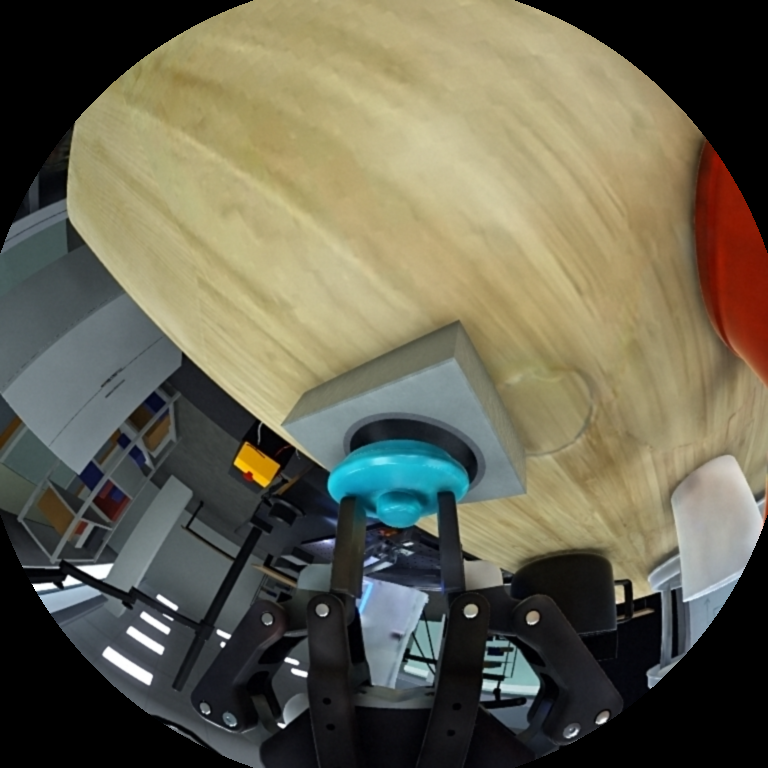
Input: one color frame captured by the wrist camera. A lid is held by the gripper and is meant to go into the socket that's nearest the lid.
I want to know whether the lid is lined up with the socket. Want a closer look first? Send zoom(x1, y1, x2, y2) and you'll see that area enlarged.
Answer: zoom(280, 350, 530, 600)
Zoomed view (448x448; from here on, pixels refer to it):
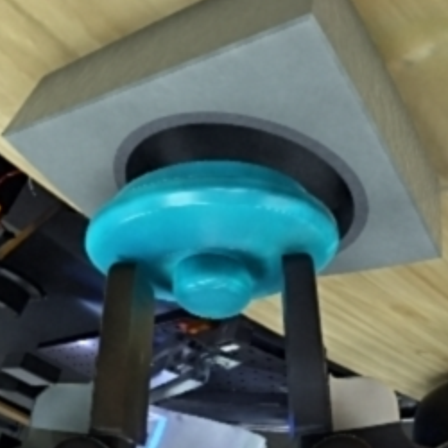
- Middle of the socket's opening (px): [235, 204]
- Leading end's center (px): [211, 218]
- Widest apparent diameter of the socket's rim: 233 px
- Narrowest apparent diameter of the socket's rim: 132 px
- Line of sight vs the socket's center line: 56°
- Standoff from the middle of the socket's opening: 6.8 mm
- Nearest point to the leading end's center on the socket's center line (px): [229, 227]
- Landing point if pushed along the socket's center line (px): [218, 195]

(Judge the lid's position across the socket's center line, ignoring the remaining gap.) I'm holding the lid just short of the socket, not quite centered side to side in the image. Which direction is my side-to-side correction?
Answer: Rightward.

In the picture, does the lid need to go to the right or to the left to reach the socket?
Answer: It needs to go to the right.

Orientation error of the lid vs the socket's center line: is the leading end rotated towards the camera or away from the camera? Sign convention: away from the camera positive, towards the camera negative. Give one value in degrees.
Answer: 0

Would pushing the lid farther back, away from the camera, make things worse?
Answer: No

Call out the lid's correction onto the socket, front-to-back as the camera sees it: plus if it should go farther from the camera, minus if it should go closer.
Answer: +1.7 mm

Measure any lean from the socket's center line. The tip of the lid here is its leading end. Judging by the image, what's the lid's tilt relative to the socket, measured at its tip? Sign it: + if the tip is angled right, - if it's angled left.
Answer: -16°
